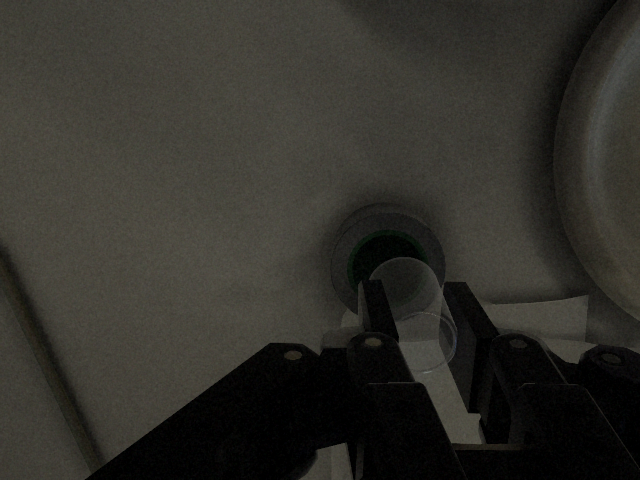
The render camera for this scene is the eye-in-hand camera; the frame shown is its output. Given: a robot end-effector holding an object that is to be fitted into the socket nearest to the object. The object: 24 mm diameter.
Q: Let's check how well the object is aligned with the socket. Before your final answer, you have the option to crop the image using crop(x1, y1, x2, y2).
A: crop(270, 180, 480, 390)
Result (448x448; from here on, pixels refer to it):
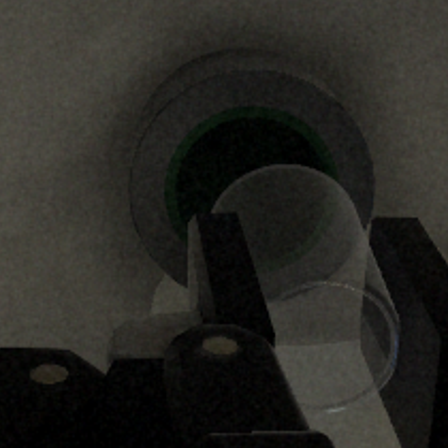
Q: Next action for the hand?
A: Tilt the object's rear end 8 deg nearer to the camera, pivoting on its leading end. Shift the object 2.6 mm to the left and 4.1 mm nearer to the camera. Then guide it straight in.
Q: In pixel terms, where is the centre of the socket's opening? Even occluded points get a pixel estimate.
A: (251, 191)
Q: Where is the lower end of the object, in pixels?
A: (281, 235)
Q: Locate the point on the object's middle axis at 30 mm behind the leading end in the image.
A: (317, 331)
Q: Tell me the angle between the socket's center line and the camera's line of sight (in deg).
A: 16 deg
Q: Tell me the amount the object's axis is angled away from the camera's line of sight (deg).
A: 27 deg
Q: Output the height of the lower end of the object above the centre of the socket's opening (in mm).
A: 14.4 mm
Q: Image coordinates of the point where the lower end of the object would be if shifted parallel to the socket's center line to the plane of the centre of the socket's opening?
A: (273, 209)
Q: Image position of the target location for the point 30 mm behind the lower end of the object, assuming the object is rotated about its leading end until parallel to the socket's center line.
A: (305, 305)
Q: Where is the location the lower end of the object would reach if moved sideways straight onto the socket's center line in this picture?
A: (258, 216)
